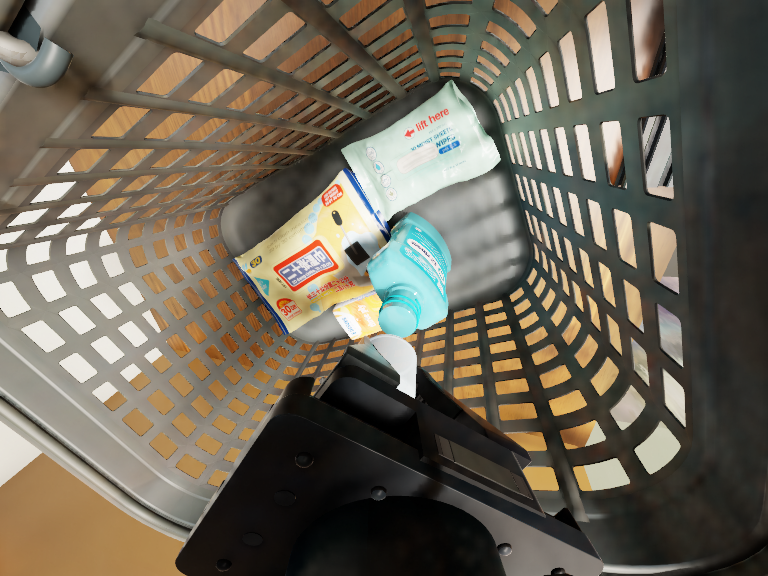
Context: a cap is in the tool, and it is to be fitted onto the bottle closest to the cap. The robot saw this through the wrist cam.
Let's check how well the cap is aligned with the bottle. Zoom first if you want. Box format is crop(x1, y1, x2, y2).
crop(320, 290, 440, 410)
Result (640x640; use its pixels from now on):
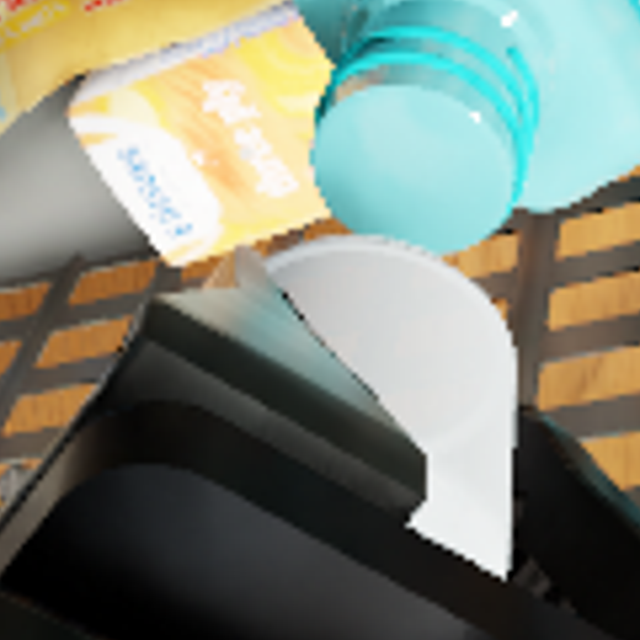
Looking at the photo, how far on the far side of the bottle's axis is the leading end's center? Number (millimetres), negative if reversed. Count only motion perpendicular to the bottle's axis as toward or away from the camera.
5.6
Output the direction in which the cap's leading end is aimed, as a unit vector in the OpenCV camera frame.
[0.10, -0.49, 0.86]
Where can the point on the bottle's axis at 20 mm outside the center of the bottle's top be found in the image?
(373, 279)
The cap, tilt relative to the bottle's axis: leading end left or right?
left
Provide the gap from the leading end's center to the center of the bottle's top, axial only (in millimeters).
23.8
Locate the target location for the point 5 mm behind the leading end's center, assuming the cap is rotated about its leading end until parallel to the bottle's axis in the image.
(354, 368)
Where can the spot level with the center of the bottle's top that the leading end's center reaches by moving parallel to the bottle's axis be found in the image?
(404, 213)
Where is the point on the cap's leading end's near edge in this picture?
(396, 240)
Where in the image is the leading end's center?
(363, 338)
